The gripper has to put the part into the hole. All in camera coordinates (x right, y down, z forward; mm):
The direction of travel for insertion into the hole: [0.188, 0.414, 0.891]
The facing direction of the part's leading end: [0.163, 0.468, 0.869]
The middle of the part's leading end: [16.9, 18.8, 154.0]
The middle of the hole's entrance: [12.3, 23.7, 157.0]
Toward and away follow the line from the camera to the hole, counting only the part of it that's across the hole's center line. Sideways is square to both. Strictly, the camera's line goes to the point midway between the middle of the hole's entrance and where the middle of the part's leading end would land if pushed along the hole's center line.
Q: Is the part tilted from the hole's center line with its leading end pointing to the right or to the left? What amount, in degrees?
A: 2.4 deg left
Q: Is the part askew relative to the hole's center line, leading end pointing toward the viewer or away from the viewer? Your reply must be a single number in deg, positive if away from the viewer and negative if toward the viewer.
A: -2.8
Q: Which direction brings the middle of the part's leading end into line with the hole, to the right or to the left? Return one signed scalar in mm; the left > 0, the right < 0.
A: 6
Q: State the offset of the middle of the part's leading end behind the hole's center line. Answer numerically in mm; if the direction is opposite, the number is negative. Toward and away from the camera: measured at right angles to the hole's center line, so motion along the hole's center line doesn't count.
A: 1
